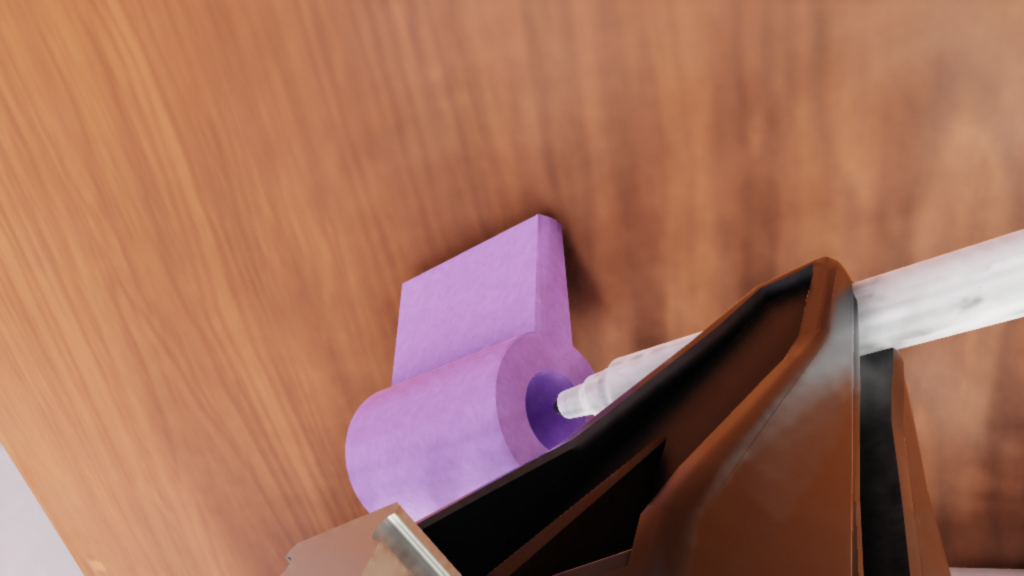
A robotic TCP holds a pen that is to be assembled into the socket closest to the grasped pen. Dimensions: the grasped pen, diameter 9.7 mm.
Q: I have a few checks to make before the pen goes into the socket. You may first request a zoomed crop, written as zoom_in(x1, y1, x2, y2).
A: zoom_in(430, 330, 660, 560)
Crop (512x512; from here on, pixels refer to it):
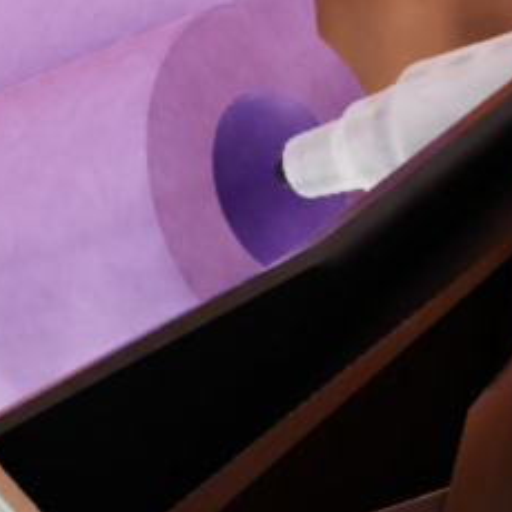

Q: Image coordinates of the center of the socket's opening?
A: [281, 181]

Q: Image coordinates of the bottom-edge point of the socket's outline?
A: [310, 274]

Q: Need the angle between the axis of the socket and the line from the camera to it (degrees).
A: 49°

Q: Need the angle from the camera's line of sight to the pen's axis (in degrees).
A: 49°

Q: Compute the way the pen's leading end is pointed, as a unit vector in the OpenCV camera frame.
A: [-0.69, 0.29, 0.66]

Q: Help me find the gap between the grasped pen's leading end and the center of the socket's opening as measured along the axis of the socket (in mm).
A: 4.7 mm

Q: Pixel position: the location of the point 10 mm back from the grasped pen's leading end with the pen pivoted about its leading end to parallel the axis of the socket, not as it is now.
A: [379, 142]

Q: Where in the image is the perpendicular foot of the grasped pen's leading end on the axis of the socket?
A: [324, 167]

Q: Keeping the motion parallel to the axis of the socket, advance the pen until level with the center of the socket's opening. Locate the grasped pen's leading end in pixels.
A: [237, 187]

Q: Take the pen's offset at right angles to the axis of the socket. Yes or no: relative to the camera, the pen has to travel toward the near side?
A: No

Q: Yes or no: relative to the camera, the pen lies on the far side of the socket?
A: No

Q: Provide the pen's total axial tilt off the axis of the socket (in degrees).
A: 1°
